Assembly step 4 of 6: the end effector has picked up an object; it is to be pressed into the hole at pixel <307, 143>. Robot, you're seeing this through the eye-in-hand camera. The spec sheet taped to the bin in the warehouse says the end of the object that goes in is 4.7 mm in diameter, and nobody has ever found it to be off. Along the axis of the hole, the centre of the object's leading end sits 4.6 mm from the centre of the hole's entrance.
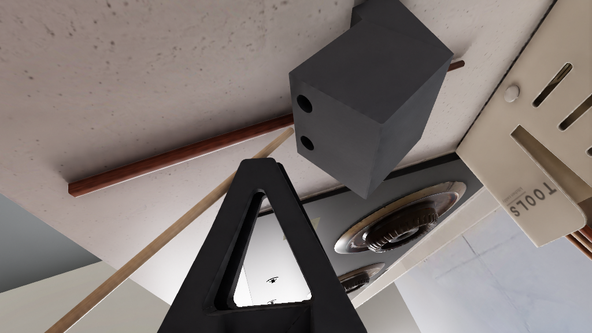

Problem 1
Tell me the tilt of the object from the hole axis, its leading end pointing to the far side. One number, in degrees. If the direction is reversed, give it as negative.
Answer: -8
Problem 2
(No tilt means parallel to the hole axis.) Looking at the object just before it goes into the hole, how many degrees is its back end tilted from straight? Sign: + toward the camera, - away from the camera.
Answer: -8°
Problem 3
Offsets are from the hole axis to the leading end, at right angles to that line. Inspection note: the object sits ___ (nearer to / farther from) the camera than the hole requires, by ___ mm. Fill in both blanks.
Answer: Nearer to, 6.8 mm
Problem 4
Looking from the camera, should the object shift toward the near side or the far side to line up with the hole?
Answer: Far side
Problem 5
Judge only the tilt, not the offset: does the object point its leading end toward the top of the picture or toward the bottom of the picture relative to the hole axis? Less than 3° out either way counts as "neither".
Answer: neither
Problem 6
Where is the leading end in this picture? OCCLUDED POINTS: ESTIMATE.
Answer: (292, 129)
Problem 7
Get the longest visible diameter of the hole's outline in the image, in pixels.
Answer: 18 px
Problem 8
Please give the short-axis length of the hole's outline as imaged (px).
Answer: 8 px
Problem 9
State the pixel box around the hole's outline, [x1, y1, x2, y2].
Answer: [300, 135, 313, 150]
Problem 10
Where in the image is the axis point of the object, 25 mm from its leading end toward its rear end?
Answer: (252, 163)
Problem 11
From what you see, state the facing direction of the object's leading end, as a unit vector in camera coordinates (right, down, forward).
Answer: [0.72, -0.65, 0.25]
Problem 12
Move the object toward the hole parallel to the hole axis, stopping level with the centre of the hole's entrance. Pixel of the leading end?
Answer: (299, 123)
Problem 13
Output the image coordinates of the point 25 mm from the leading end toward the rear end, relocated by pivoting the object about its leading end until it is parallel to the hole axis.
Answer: (253, 162)
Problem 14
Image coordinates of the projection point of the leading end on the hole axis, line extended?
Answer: (300, 148)
